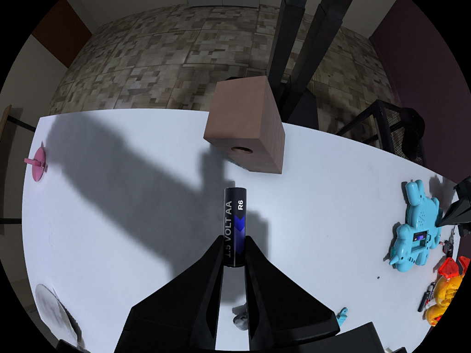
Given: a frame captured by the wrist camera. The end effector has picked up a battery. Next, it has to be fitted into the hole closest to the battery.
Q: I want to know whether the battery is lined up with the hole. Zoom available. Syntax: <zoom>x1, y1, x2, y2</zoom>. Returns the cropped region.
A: <zoom>170, 120, 340, 290</zoom>
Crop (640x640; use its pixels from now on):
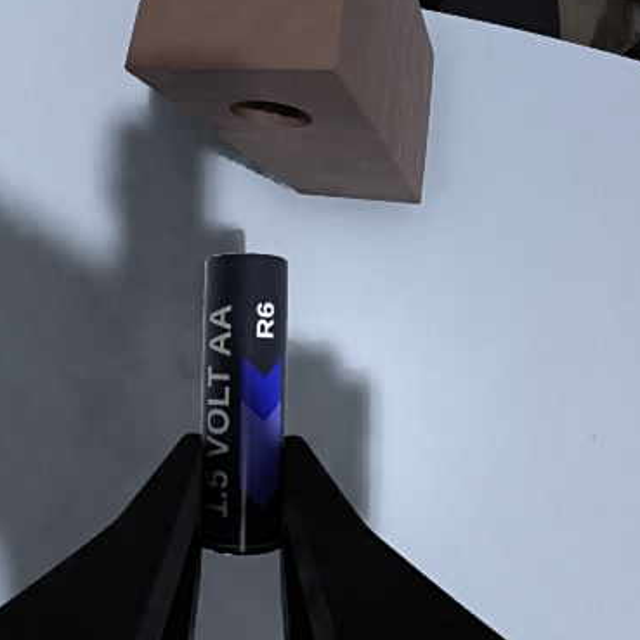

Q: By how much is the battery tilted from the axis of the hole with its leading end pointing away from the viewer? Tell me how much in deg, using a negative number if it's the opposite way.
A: 6
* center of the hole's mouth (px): (270, 115)
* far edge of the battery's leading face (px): (246, 264)
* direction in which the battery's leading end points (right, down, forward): [0.02, -0.97, 0.24]
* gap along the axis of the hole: 25.7 mm
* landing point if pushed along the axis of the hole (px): (269, 115)
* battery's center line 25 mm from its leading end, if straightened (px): (223, 402)
